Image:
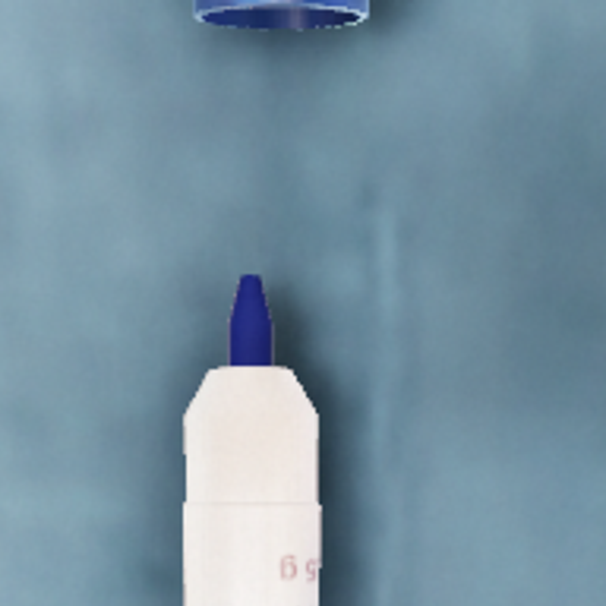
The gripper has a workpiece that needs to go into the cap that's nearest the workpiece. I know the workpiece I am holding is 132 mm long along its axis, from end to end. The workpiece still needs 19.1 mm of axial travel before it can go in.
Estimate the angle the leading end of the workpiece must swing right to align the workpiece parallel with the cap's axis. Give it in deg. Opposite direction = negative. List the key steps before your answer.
Leading end at [250, 276]
20 mm back along its center line: [251, 502]
If it were straight, that would be at [250, 499]
The difference has a component of 1.2 px right
At about 9.65 px/mm, that's 1.2 / 9.65 = 0.1 mm
Its tail end leans asin(0.1 / 20) = 0° that way
Answer: 0

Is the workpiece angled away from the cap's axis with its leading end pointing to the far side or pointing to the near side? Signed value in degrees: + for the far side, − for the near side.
10

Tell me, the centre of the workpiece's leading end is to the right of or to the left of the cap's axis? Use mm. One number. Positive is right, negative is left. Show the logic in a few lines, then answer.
Leading end at [250, 276], cap at [280, 18]
Gap along the axis ≈ 19.1 mm
Pushed straight in, it lands at [249, 21]
Its miss has a component of 31.2 px left
Scale that way ≈ 11.54 px/mm
Offset = 31.2 / 11.54 = 2.7 mm
Answer: -2.7
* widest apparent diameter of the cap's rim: 160 px
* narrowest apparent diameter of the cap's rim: 22 px
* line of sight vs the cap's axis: 84°
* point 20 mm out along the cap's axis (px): [278, 288]
